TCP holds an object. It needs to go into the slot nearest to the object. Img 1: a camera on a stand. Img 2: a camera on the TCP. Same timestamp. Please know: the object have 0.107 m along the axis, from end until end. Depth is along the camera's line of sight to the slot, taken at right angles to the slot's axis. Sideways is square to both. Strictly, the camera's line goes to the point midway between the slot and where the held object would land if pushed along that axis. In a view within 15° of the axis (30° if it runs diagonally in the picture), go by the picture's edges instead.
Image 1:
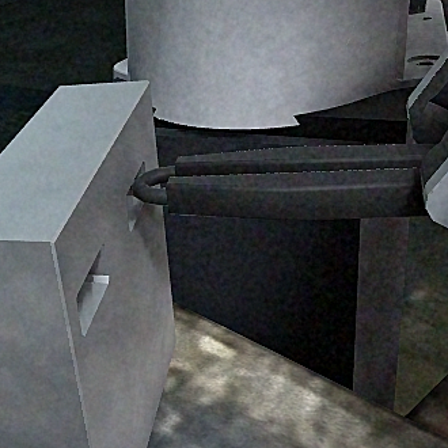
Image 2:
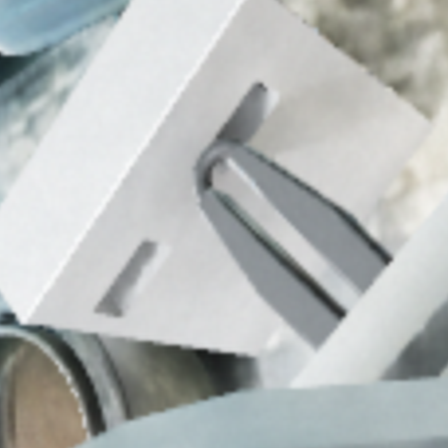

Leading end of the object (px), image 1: (131, 185)
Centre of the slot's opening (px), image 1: (137, 195)
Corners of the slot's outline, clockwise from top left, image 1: (144, 158), (148, 193), (130, 234), (125, 197)
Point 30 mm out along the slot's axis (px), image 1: (263, 195)
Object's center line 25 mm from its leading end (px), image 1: (241, 183)
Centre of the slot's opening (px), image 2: (239, 129)
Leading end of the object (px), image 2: (202, 153)
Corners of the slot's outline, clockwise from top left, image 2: (255, 79), (282, 96), (225, 176), (196, 163)
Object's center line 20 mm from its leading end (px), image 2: (258, 208)
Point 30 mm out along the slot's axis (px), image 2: (329, 211)
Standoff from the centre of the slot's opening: 1.1 mm
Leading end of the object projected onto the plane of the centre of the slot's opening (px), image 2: (199, 150)
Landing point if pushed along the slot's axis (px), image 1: (127, 185)
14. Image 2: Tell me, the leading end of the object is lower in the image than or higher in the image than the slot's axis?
Lower
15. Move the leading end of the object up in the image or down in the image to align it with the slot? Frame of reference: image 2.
Up
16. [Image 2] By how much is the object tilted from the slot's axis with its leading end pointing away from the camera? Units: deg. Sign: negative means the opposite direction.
1
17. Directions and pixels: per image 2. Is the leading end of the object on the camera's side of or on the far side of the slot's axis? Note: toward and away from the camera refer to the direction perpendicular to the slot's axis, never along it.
Camera's side
